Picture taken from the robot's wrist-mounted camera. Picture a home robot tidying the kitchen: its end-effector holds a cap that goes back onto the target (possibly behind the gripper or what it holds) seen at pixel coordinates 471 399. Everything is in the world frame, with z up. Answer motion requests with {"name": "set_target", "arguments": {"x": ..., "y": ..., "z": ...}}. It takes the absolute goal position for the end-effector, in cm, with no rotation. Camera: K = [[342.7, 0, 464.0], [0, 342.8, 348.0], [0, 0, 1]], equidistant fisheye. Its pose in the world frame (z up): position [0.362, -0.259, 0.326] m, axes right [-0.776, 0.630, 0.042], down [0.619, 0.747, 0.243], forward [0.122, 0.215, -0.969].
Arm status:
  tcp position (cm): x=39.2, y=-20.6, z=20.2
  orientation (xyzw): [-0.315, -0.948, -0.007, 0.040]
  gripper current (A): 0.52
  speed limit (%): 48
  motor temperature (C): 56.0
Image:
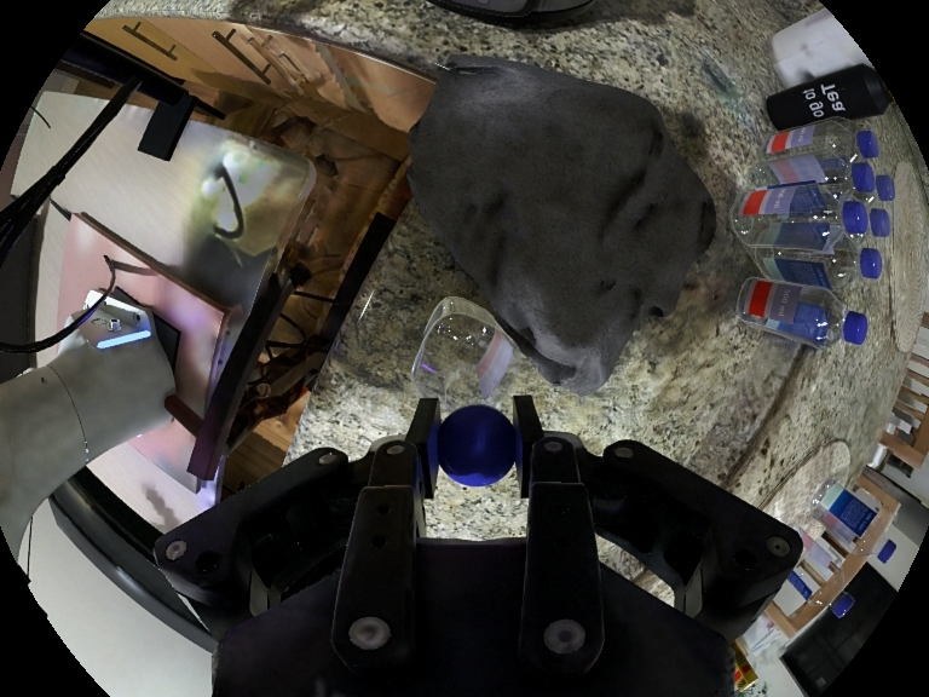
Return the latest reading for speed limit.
48%

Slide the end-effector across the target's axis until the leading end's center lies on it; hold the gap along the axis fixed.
{"name": "set_target", "arguments": {"x": 38.8, "y": -21.1, "z": 20.2}}

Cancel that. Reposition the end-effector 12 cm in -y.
{"name": "set_target", "arguments": {"x": 39.2, "y": -32.6, "z": 20.2}}
